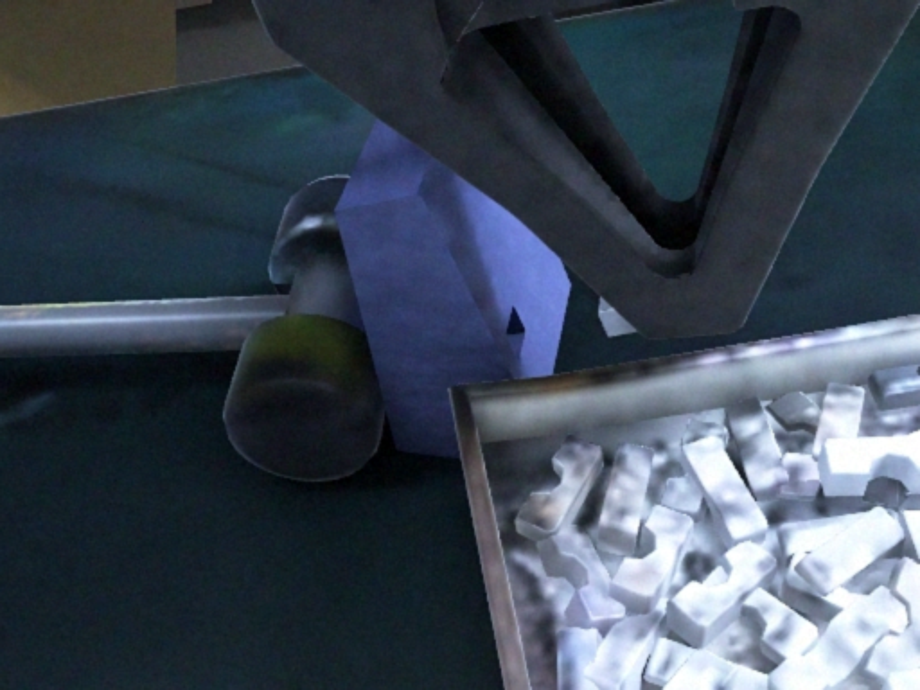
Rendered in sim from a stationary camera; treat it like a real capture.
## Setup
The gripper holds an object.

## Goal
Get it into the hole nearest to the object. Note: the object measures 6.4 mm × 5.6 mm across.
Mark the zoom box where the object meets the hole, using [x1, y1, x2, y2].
[420, 220, 650, 450]
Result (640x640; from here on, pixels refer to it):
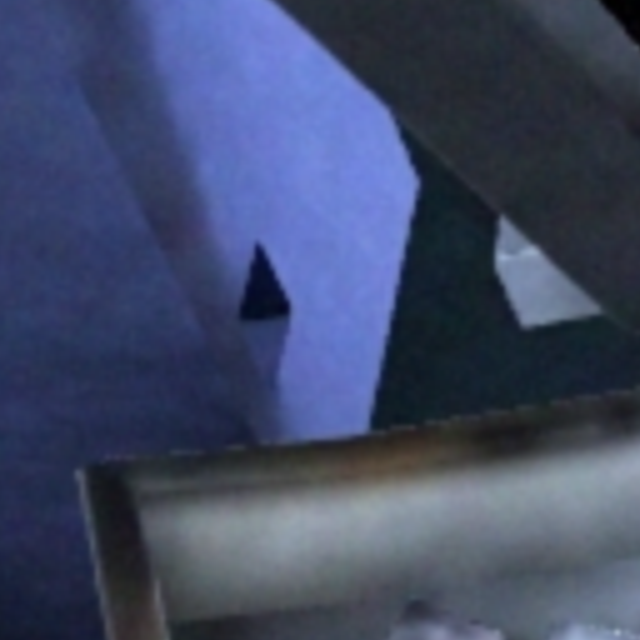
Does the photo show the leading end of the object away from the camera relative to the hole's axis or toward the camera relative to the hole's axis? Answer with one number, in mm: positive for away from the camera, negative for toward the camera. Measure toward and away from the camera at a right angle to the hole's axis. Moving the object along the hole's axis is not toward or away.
-5.7
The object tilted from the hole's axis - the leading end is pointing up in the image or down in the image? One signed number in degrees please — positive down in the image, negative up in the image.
4
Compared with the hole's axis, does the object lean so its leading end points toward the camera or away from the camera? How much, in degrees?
0°
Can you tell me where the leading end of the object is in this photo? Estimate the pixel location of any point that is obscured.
(513, 256)
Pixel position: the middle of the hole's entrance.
(265, 316)
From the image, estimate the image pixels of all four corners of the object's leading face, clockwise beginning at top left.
(501, 180), (533, 251), (525, 332), (491, 261)
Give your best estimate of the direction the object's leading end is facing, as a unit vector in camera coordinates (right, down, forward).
[-0.90, 0.17, 0.41]
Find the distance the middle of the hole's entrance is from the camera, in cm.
16.9 cm
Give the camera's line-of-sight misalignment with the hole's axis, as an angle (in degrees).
69
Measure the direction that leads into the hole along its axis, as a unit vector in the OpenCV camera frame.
[-0.91, 0.11, 0.41]
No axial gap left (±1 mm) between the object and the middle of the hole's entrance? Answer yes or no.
no
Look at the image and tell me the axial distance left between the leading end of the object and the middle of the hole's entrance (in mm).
17.1
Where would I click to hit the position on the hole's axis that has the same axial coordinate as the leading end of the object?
(544, 281)
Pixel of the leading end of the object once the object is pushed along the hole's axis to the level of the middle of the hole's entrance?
(226, 293)
